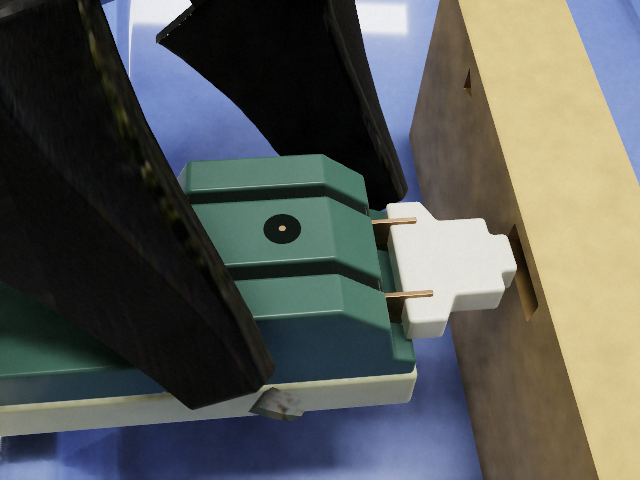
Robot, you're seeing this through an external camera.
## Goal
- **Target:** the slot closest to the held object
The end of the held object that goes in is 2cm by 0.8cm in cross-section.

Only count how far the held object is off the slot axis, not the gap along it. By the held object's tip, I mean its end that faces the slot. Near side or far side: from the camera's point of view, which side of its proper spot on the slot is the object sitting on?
Near side

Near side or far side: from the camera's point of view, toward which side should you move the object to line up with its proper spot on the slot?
Far side

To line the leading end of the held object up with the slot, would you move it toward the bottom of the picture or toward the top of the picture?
Down

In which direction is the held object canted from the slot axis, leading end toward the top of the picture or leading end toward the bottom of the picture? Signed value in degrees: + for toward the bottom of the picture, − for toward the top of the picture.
0.9

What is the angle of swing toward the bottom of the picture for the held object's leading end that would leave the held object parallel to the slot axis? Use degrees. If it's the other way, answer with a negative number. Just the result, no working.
-0.9

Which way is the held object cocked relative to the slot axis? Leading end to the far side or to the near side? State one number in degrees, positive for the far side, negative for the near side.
-0.4

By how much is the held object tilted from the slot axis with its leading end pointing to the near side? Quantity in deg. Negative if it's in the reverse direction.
0.4

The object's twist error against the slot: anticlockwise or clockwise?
The twist error is anticlockwise.

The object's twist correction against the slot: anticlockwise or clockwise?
The twist correction is clockwise.
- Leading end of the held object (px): [508, 261]
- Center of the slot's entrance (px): [520, 272]
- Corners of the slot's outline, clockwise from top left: [514, 222], [538, 305], [526, 322], [504, 242]
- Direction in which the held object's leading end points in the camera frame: [0.99, -0.06, 0.08]
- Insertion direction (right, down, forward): [0.99, -0.08, 0.09]
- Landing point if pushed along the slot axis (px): [522, 259]
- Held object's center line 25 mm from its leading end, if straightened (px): [399, 270]
